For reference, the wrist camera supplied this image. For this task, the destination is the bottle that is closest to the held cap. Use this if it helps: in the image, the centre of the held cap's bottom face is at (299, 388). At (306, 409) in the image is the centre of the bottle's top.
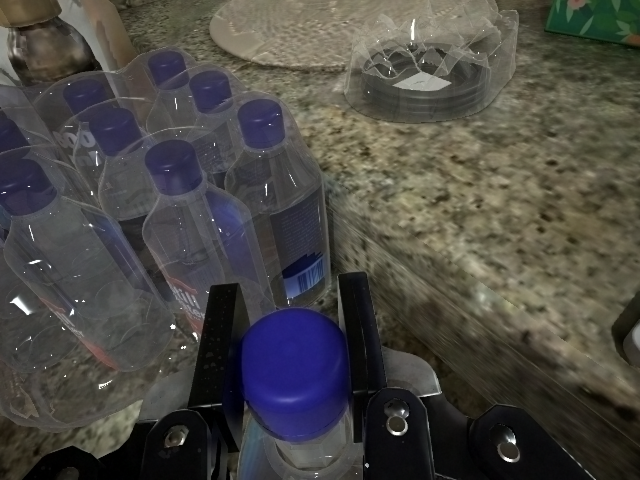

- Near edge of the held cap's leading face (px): (312, 440)
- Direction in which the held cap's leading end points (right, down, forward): [0.08, 0.73, 0.68]
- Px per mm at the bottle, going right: 3.4
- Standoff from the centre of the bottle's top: 12.0 mm
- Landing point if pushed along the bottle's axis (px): (303, 405)
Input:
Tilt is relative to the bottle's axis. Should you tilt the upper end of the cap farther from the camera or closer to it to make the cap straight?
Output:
closer
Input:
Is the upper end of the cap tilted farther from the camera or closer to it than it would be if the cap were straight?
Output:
farther
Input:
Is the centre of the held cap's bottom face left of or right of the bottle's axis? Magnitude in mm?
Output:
Left, 0.4 mm
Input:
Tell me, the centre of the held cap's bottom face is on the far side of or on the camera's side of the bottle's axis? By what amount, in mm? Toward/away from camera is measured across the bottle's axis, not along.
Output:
Far side, 1.5 mm
